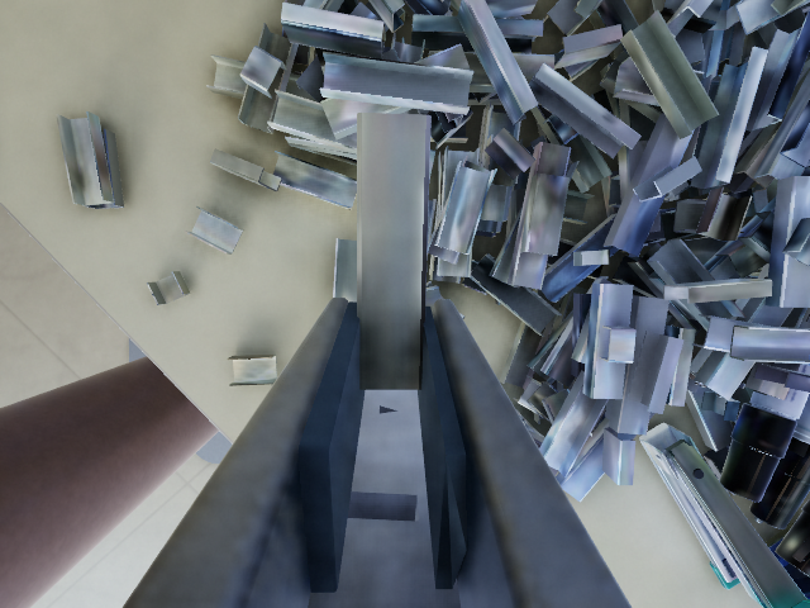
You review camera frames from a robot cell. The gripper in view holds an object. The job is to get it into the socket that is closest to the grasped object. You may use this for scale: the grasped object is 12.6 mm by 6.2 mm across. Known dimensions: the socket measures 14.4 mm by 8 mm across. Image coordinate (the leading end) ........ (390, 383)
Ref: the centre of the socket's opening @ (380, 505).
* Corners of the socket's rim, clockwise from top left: (345, 491), (416, 495), (419, 521), (340, 517)
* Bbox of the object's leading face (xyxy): [356, 378, 423, 389]
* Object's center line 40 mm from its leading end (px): (393, 170)
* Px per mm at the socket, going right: 5.2
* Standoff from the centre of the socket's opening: 23 mm
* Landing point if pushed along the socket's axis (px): (382, 493)
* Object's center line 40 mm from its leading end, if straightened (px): (405, 174)
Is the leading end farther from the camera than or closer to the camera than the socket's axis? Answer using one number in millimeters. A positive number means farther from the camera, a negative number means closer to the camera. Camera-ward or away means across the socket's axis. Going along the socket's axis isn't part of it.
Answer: +4
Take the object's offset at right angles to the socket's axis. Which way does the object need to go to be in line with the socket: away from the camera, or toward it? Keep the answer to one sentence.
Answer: It needs to go toward the camera.
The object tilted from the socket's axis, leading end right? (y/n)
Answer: Yes
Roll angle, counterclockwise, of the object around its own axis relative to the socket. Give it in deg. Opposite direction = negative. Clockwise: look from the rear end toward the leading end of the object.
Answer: +1
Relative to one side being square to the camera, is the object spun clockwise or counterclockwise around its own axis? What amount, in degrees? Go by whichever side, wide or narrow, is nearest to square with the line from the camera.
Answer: 0°
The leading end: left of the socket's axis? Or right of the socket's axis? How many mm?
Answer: 0 mm
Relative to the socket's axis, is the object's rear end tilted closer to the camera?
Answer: Yes
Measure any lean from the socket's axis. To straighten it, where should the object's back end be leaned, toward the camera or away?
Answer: It should be leaned away from the camera.
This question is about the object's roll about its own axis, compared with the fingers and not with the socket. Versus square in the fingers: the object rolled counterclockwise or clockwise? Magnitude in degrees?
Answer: Counterclockwise, 1°
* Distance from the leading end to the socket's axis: 4 mm
